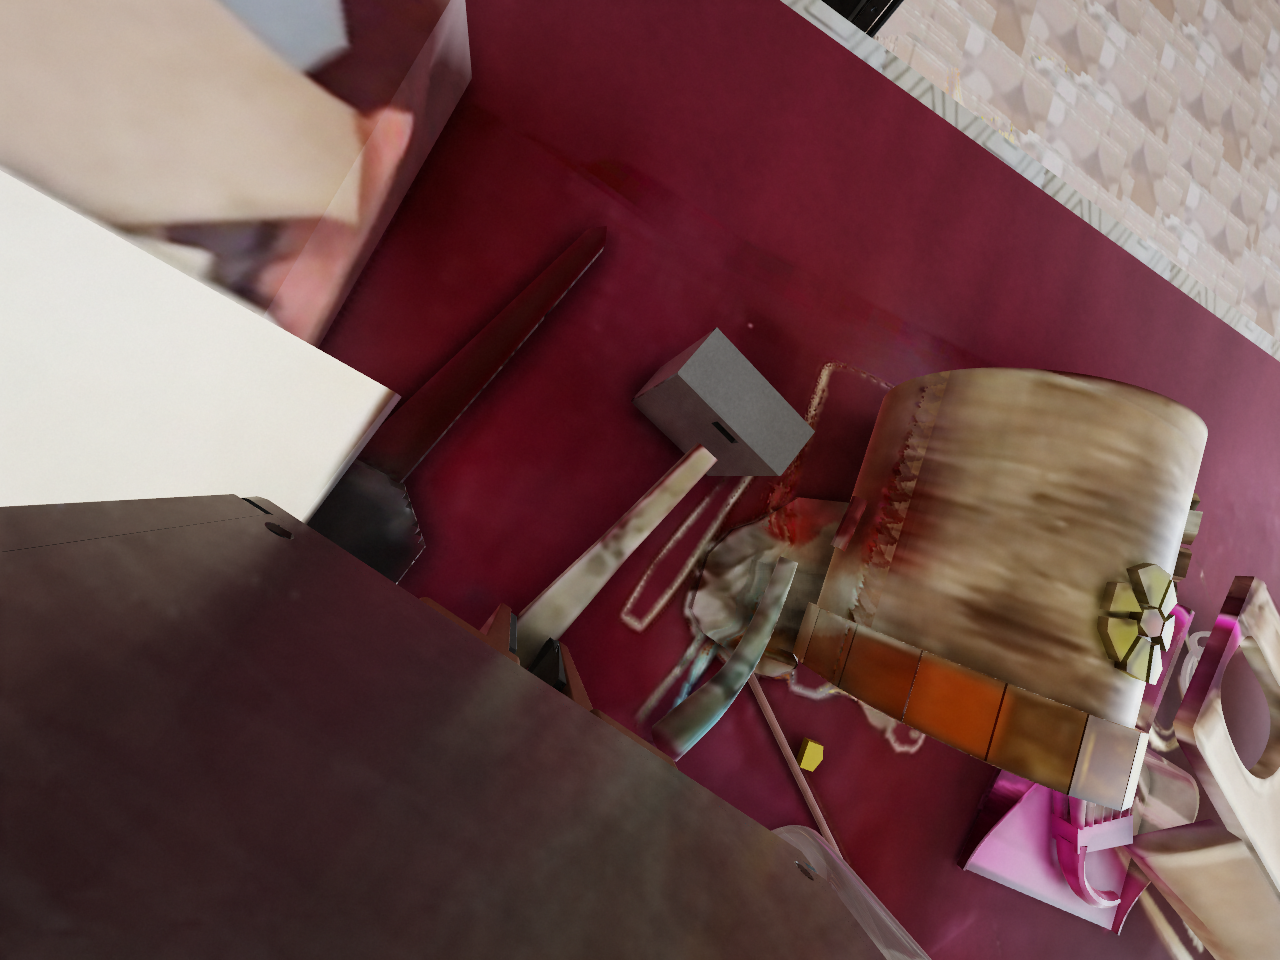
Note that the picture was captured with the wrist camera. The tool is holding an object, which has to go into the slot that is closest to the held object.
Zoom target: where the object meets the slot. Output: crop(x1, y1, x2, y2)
crop(640, 410, 790, 560)
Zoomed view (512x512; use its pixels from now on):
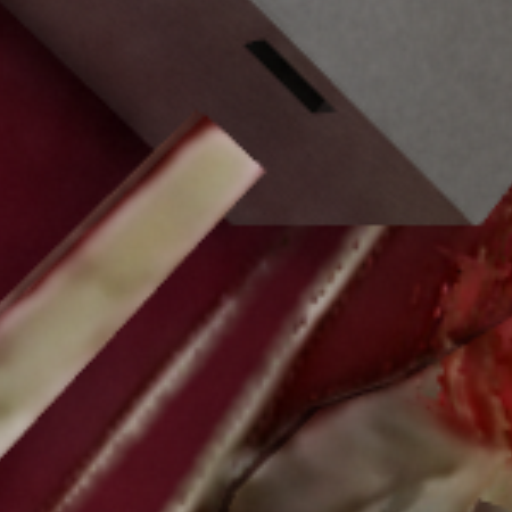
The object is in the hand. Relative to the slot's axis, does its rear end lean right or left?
Left
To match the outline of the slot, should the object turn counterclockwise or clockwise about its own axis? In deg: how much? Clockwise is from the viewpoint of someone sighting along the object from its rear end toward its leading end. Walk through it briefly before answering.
Across its leading end, its midline runs from x=201, y=110 to x=260, y=167
Matched to the slot, that would run from x=201, y=110 to x=260, y=168
So it's rolled about 1° clockwise
Answer: 1 degree counterclockwise
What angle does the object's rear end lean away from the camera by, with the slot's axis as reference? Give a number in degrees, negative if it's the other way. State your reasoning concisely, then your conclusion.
If it were straight, the object would be seen about 72° from end-on
It's seen about 86° from end-on
Its rear end leans 86 - 72 = 14° farther from the camera, so its leading end points closer to the camera
Answer: 14
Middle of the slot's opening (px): x=289, y=77
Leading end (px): x=231, y=139
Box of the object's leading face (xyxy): [197, 108, 265, 171]
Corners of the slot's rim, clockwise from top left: x=242, y=44, x=264, y=38, x=336, y=111, x=313, y=114
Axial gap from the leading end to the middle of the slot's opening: 8.5 mm
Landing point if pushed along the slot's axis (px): x=281, y=78
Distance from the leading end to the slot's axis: 1.8 mm
